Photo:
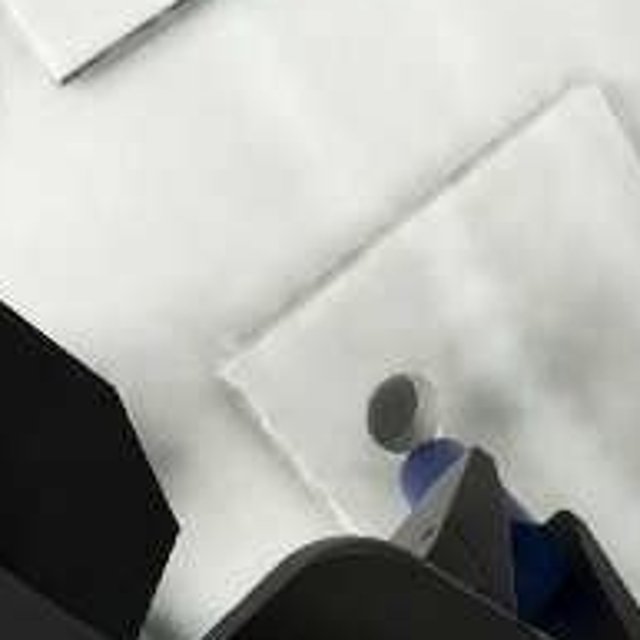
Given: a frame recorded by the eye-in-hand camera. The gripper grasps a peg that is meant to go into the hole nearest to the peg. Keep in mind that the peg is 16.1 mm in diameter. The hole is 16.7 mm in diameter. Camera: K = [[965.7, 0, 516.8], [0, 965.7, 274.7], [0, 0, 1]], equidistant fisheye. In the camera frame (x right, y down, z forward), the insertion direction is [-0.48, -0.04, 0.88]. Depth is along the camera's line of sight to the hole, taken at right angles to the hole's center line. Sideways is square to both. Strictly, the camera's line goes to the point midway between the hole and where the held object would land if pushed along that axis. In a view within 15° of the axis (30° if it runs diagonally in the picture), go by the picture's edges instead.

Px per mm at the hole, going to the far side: 4.4

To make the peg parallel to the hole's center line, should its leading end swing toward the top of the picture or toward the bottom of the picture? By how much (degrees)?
8° down
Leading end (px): (439, 477)
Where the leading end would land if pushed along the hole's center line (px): (404, 457)

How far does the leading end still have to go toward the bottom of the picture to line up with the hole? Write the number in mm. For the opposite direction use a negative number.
-8.4
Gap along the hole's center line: 18.3 mm
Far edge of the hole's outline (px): (437, 430)
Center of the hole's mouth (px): (405, 413)

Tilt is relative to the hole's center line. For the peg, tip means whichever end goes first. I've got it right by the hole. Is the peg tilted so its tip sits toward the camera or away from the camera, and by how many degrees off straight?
Tip away from the camera, 9°

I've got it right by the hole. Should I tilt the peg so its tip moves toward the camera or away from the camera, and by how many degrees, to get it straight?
Tip toward the camera, 9°
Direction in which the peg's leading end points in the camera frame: [-0.29, -0.09, 0.95]
